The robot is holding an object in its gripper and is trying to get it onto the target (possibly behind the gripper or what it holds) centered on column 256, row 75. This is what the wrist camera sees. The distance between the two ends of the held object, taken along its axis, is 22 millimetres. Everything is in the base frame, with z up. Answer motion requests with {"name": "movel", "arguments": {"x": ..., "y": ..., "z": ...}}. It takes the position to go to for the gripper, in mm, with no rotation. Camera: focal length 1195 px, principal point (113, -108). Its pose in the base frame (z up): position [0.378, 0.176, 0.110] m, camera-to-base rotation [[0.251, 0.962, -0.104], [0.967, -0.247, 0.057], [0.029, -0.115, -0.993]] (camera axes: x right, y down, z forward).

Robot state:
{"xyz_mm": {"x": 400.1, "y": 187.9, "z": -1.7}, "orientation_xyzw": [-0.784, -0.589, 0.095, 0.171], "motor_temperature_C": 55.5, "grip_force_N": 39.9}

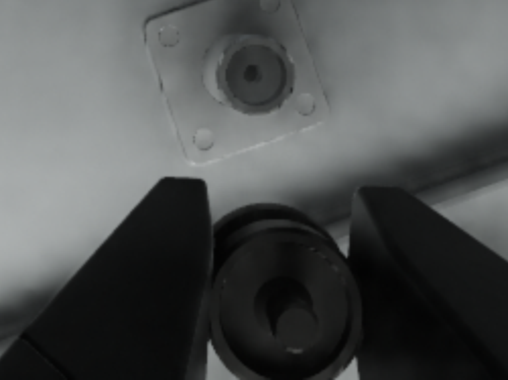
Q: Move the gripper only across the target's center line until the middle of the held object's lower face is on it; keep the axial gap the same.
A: {"name": "movel", "arguments": {"x": 381.6, "y": 193.0, "z": -1.7}}
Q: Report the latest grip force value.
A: 39.9 N
